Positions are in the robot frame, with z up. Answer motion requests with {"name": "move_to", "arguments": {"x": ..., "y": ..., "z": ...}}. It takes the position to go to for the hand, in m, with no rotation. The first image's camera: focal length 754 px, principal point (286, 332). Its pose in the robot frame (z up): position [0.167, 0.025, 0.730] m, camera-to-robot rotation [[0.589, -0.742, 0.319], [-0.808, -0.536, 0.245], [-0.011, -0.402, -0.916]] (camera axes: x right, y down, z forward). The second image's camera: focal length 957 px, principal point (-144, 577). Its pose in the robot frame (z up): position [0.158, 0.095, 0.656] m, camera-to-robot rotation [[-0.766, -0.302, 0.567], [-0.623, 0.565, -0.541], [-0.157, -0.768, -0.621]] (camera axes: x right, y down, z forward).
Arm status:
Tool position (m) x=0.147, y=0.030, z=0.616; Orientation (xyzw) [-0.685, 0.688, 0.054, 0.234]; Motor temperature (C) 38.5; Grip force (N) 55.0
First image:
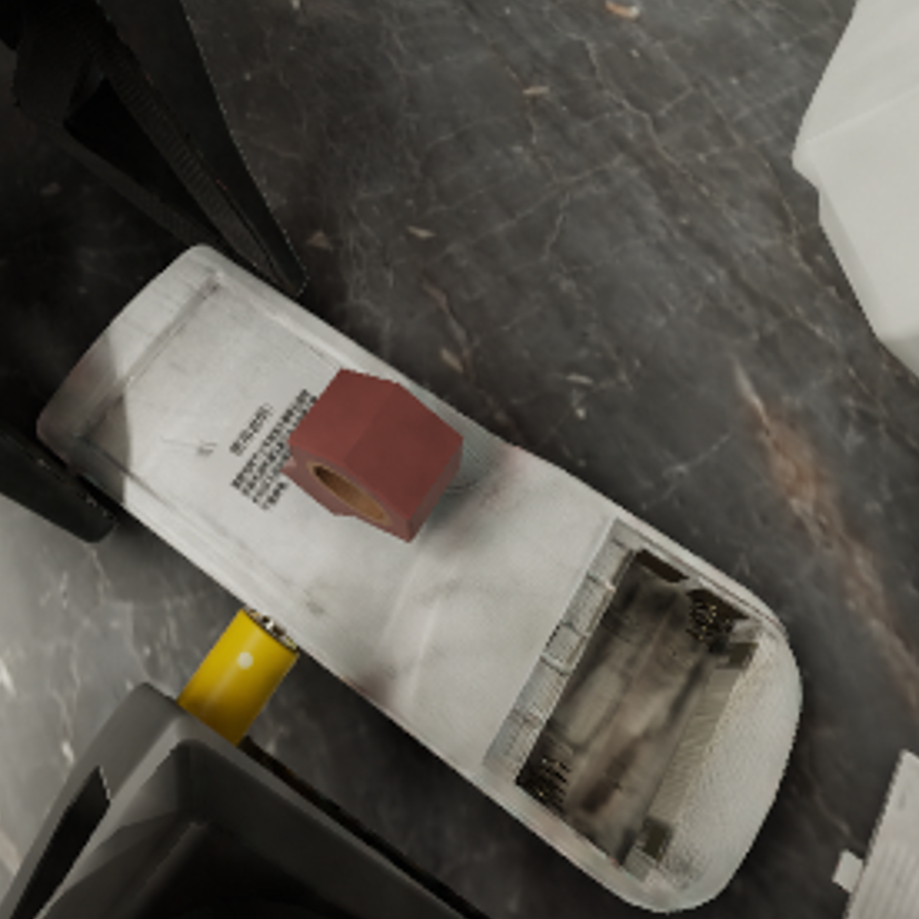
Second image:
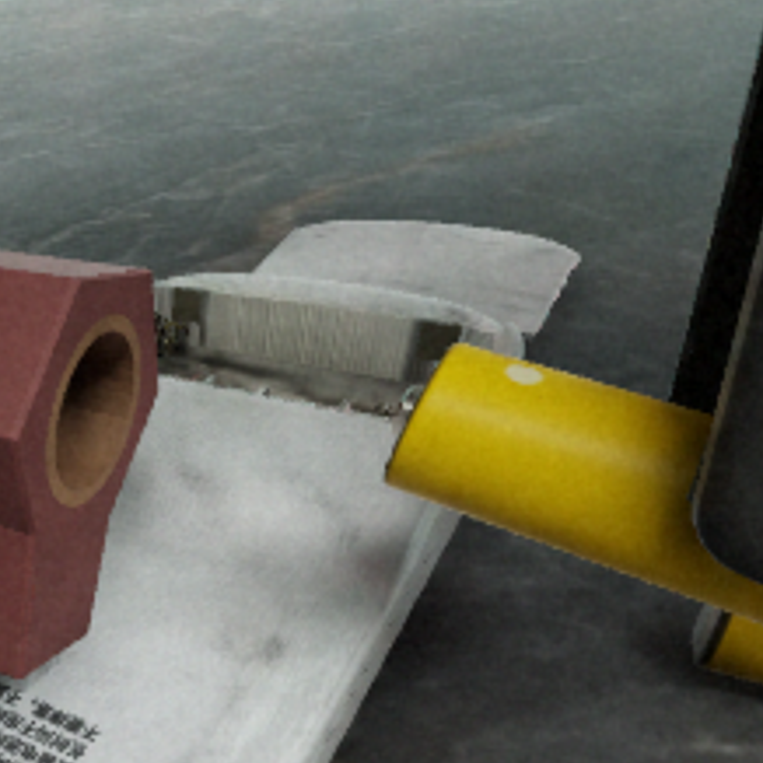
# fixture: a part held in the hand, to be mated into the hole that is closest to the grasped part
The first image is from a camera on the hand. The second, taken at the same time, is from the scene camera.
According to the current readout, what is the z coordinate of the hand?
0.616
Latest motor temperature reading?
38.5 C
